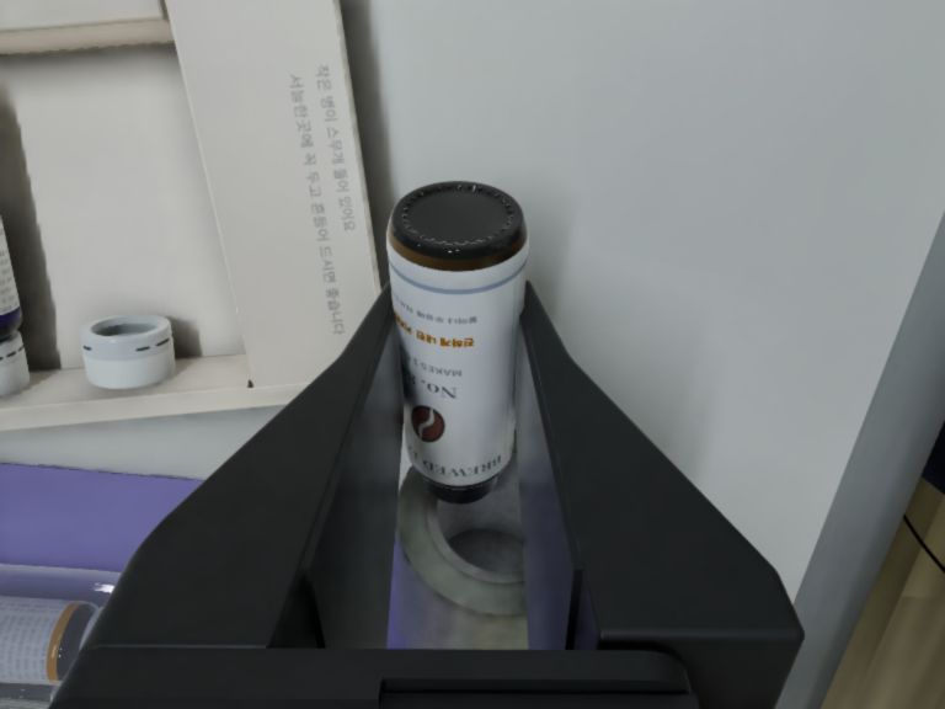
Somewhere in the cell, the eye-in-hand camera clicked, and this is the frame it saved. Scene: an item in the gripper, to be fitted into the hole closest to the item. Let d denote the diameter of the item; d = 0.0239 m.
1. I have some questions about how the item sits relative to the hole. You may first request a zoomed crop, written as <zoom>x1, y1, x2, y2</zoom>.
<zoom>130, 199, 640, 709</zoom>
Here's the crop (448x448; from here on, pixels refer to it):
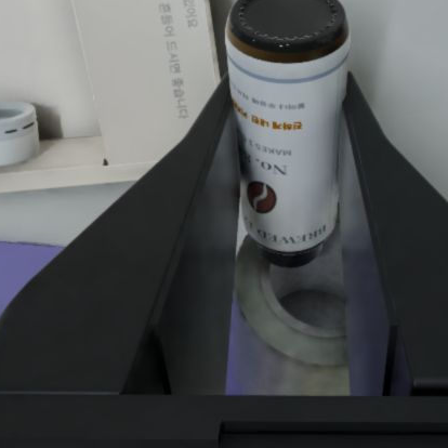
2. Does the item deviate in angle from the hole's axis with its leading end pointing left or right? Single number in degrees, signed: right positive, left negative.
5
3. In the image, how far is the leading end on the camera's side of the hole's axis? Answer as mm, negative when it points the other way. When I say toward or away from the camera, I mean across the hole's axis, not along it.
-4.9
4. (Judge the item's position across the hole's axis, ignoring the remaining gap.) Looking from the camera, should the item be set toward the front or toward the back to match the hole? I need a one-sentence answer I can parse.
It should be set toward the front.
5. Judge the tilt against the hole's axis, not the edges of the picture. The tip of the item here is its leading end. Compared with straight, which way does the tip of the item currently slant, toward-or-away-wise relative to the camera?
Toward the camera
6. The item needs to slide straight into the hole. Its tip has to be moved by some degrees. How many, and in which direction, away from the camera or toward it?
5 degrees, away from the camera.
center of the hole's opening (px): [324, 274]
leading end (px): [289, 239]
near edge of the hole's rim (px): [316, 326]
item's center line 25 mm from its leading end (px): [289, 176]
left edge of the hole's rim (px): [270, 264]
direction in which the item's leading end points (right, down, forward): [-0.01, 0.73, 0.69]
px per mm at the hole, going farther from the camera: 3.4
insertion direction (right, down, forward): [-0.08, 0.65, 0.76]
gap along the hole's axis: 6.0 mm
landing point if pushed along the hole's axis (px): [288, 251]
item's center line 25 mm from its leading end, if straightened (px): [297, 185]
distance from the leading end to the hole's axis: 11.9 mm
